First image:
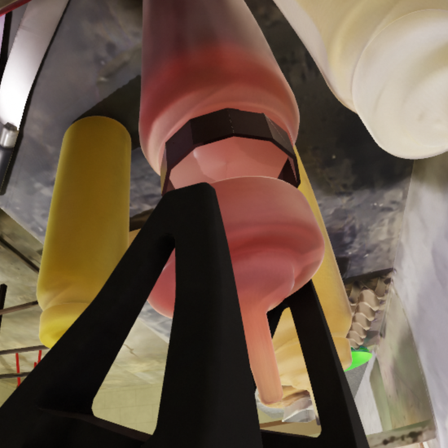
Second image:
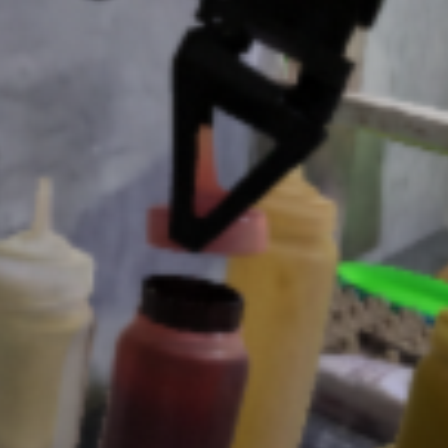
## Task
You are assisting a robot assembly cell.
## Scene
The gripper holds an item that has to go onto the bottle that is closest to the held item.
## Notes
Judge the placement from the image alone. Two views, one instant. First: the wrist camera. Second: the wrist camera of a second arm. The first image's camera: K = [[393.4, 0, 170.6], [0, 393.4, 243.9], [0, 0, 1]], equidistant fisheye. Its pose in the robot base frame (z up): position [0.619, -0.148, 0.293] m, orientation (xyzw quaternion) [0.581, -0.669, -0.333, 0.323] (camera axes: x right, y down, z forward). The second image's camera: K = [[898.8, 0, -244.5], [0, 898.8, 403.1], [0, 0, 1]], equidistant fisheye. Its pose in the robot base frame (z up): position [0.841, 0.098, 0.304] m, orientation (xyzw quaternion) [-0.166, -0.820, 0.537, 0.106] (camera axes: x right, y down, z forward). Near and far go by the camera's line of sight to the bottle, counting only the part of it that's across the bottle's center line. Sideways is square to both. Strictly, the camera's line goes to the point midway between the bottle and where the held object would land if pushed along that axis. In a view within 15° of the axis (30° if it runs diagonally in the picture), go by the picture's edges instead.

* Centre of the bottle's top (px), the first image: (233, 188)
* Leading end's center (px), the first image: (224, 237)
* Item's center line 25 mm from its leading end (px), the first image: (245, 305)
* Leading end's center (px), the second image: (206, 246)
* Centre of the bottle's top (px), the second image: (192, 288)
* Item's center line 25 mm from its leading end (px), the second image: (207, 191)
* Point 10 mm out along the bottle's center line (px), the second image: (195, 267)
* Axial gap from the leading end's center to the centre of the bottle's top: 21 mm
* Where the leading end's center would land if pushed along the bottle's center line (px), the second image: (200, 292)
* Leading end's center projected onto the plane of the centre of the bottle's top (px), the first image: (216, 187)

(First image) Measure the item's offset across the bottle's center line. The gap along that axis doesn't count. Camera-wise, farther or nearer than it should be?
Nearer

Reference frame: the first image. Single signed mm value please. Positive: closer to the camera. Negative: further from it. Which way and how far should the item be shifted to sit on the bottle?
-2

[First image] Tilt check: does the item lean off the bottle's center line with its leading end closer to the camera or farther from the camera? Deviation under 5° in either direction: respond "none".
none

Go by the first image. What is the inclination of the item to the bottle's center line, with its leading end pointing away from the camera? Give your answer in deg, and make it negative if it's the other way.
1

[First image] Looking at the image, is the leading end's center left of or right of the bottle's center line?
Left

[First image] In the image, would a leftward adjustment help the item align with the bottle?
No

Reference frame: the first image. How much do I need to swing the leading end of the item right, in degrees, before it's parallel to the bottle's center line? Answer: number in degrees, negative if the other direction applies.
7

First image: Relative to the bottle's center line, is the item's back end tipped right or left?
Right
